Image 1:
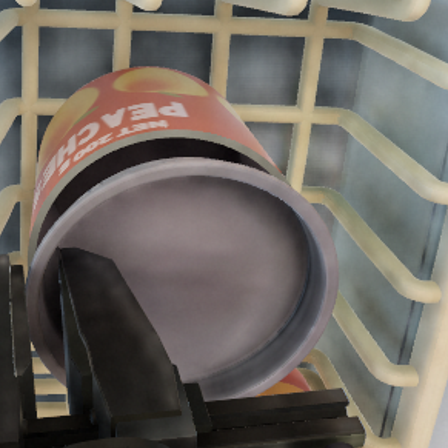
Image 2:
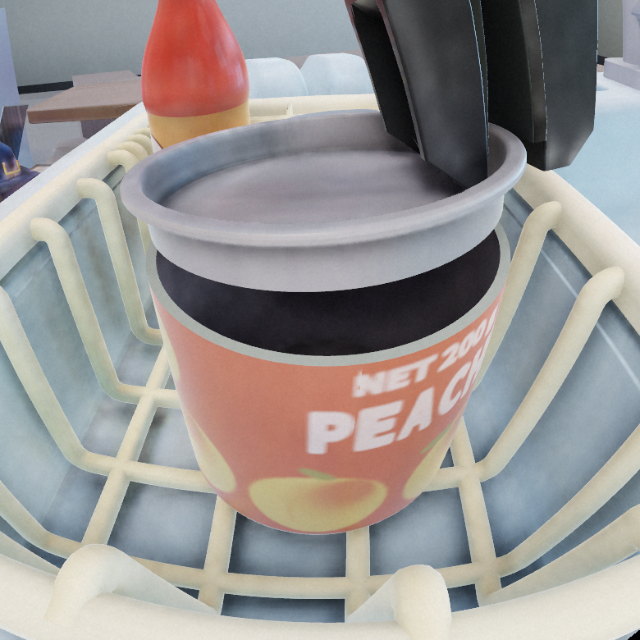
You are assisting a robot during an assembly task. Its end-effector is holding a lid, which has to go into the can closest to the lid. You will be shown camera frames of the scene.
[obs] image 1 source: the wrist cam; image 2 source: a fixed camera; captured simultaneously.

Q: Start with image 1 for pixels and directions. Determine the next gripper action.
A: Swing the lid's back end 6.2° to the near side, pivoting on its leading end. Then push it straight in.

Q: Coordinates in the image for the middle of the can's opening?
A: (168, 262)

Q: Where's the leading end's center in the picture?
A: (175, 278)

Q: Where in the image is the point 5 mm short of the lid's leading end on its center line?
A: (179, 292)

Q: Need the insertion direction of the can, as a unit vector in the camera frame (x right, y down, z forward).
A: [-0.03, -0.38, 0.93]

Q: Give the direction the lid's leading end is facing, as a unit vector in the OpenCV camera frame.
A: [-0.07, -0.47, 0.88]

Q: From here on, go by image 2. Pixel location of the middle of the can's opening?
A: (328, 233)

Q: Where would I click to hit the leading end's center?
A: (325, 198)

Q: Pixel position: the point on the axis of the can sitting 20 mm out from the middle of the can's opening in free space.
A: (325, 124)

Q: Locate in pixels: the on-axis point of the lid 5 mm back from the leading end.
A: (322, 170)

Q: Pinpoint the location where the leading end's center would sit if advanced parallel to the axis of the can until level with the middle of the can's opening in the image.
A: (325, 234)

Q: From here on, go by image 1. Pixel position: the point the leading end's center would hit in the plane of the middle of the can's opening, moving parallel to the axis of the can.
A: (170, 262)

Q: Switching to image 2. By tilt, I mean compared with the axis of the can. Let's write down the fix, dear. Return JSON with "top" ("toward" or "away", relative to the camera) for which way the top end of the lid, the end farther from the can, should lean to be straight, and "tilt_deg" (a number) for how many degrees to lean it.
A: {"top": "toward", "tilt_deg": 5.6}

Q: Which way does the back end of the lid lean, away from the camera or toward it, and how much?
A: Away from the camera, 5.6 degrees.
